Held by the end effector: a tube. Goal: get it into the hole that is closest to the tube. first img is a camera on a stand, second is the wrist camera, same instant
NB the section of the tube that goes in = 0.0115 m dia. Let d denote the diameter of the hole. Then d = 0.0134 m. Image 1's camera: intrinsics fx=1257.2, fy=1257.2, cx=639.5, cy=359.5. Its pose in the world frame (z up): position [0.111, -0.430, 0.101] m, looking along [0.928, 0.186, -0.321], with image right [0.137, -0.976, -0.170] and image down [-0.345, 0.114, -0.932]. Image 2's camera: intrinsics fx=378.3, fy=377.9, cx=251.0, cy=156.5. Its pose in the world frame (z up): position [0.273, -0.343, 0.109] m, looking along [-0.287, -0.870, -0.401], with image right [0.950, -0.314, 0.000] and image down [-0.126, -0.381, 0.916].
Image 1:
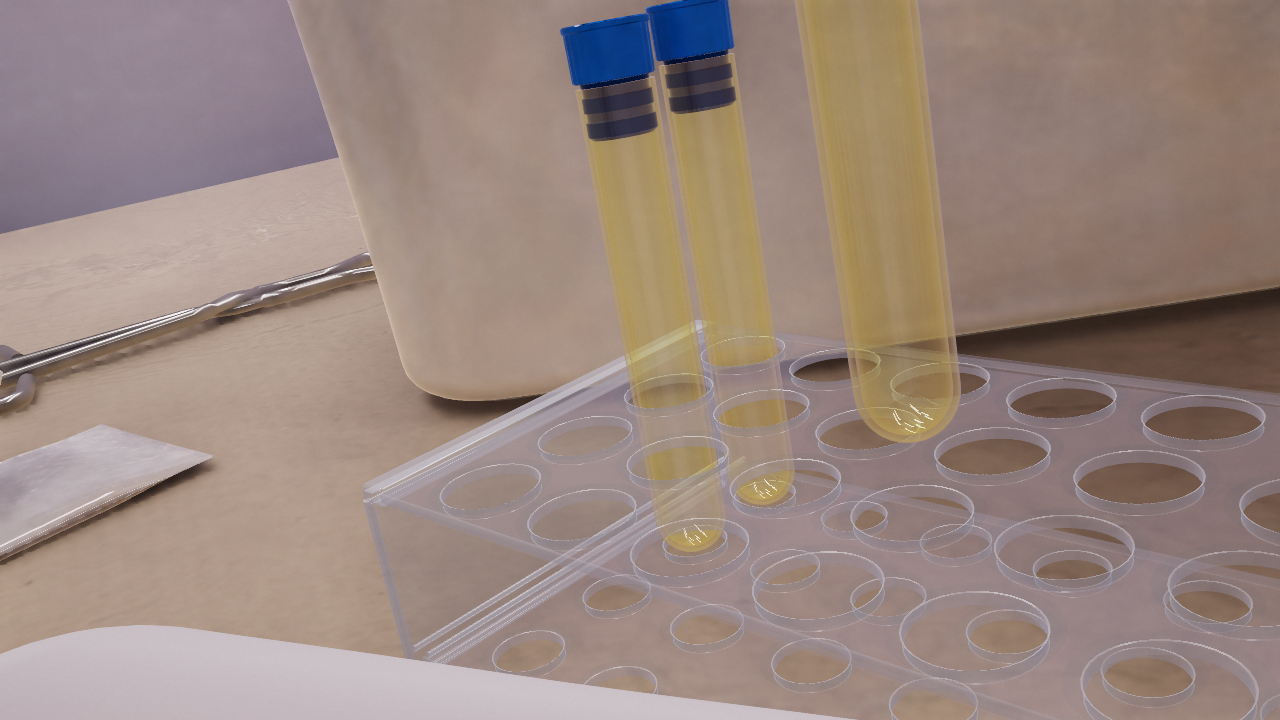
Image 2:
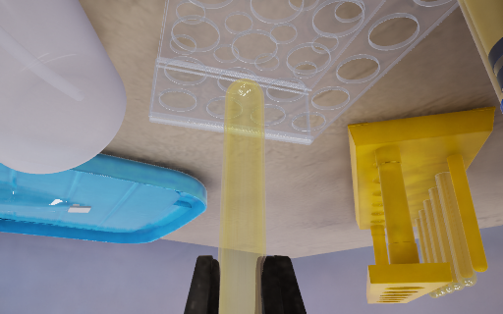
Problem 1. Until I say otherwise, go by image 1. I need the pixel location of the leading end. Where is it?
(912,438)

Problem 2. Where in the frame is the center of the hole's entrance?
(911,511)

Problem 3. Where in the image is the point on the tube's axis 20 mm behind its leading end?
(890,265)

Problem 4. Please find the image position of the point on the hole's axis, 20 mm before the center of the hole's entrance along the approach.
(893,349)

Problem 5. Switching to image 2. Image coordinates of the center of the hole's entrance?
(254,49)

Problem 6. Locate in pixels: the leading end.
(245,82)

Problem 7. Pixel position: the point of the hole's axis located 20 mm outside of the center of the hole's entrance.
(254,105)

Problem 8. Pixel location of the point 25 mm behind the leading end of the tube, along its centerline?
(243,157)

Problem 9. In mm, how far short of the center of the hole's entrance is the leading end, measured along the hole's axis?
10.6 mm

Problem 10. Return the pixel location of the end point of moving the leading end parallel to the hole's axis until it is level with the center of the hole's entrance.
(245,53)

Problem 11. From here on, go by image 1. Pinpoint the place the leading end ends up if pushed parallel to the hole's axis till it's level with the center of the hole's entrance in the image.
(922,524)

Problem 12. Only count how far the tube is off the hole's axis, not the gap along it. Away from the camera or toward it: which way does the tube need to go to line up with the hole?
away

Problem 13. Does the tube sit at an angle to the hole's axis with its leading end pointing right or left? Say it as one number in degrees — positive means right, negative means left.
1

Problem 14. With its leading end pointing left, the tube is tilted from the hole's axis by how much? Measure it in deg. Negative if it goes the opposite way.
-1

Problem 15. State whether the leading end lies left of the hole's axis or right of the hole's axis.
Right

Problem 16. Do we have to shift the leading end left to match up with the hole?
Yes

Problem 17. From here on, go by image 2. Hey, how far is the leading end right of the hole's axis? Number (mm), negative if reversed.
-2.9

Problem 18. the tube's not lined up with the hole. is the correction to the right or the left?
to the right
